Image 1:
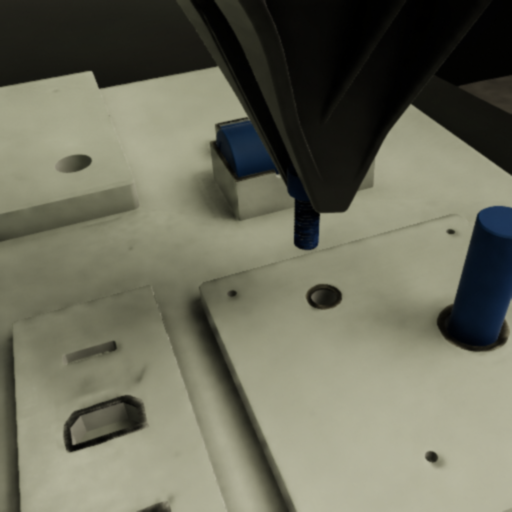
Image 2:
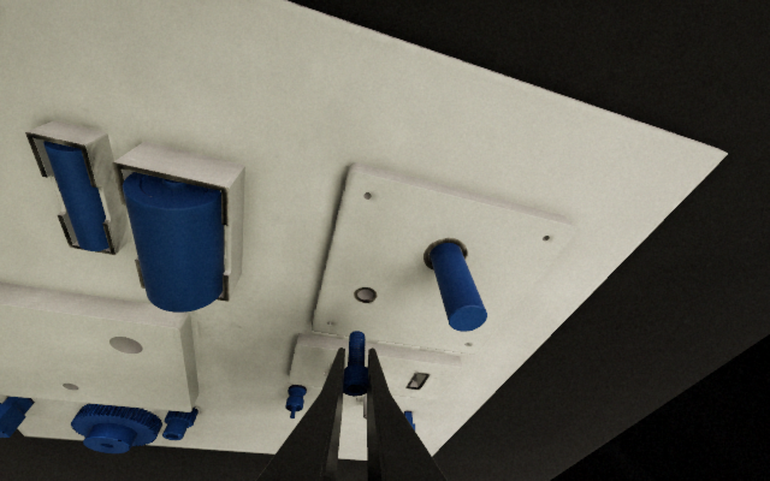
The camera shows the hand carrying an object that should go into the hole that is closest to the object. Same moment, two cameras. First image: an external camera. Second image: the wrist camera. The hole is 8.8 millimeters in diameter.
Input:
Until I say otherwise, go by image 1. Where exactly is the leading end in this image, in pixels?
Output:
(306, 243)

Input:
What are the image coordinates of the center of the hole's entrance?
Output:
(323, 296)

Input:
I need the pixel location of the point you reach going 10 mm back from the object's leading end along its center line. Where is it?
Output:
(307, 218)

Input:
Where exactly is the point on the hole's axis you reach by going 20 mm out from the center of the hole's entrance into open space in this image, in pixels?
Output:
(324, 251)

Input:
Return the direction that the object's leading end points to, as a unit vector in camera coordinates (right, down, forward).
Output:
[0.03, 0.79, 0.61]

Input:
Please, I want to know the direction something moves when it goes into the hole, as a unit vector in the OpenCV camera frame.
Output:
[0.06, 0.78, 0.62]

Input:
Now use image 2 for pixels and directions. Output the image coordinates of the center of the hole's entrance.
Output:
(365, 295)

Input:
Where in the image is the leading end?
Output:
(357, 336)

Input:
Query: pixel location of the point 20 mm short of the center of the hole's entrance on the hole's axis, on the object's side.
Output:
(365, 325)

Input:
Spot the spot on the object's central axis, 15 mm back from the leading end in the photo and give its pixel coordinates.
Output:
(356, 362)

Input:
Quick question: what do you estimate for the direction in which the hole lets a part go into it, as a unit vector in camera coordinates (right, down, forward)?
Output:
[-0.03, -0.61, 0.79]

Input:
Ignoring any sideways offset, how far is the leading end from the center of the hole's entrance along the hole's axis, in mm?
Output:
23.2 mm

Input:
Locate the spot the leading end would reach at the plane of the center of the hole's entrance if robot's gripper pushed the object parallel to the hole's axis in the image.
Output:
(358, 301)

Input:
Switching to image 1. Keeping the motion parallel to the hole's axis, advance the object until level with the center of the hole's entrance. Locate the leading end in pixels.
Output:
(306, 296)

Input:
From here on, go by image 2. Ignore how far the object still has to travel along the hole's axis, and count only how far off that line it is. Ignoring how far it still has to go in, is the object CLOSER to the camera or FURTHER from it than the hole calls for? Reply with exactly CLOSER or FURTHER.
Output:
FURTHER

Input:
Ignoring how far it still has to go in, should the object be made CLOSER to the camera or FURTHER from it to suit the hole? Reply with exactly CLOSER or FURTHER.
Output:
CLOSER

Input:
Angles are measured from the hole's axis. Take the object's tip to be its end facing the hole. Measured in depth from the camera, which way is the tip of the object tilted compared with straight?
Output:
Away from the camera

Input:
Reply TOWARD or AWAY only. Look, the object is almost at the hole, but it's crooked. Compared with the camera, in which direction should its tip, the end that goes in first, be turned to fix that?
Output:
TOWARD

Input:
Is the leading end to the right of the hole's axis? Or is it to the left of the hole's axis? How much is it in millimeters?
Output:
3.7 mm left

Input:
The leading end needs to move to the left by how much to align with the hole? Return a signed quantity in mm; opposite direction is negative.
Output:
-3.7

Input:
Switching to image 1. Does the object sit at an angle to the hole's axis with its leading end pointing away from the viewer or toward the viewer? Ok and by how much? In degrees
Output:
1 degree toward
